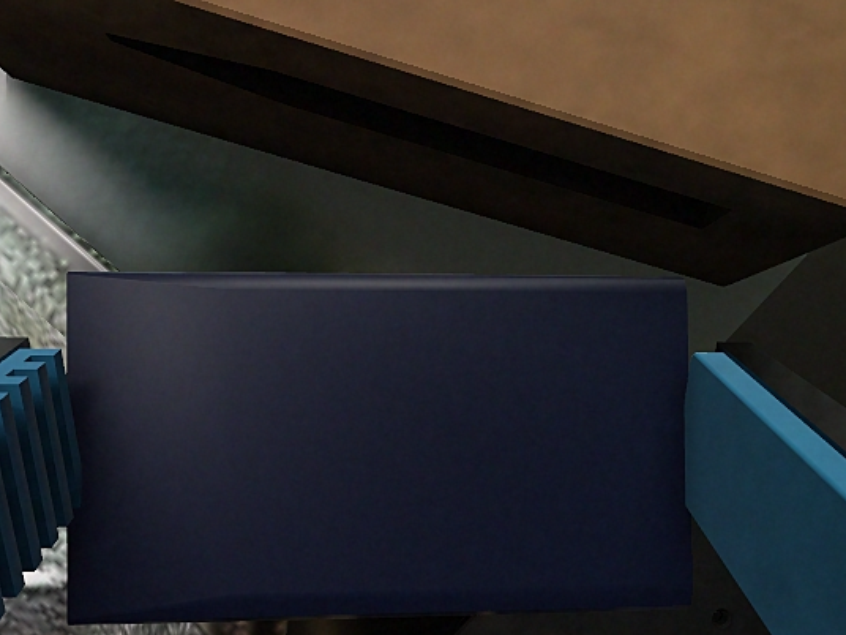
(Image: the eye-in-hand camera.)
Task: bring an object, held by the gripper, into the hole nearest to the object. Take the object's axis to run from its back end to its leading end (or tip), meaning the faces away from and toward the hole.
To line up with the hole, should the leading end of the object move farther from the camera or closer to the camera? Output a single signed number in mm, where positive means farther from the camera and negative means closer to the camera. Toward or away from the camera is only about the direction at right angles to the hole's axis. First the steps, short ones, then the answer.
Leading end at (382, 274), hole at (422, 131)
Gap along the axis ≈ 15.9 mm
Pushed straight in, it lands at (421, 128)
Its miss has a component of 2.8 px closer to the camera
Scale that way ≈ 3.17 px/mm
Offset = 2.8 / 3.17 = 0.9 mm
So: 0.9

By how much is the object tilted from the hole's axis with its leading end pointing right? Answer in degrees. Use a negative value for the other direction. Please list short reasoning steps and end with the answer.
Leading end at (382, 274)
30 mm back along its center line: (385, 559)
If it were straight, that would be at (310, 548)
The difference has a component of 74.8 px right
At about 9.51 px/mm, that's 74.8 / 9.51 = 7.9 mm
Its back end leans asin(7.9 / 30) = 15° that way, so its leading end points left
So: -15

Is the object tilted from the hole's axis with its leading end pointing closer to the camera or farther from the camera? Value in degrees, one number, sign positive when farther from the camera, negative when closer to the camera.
5

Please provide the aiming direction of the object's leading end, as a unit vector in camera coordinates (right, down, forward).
[-0.01, -1.00, 0.02]
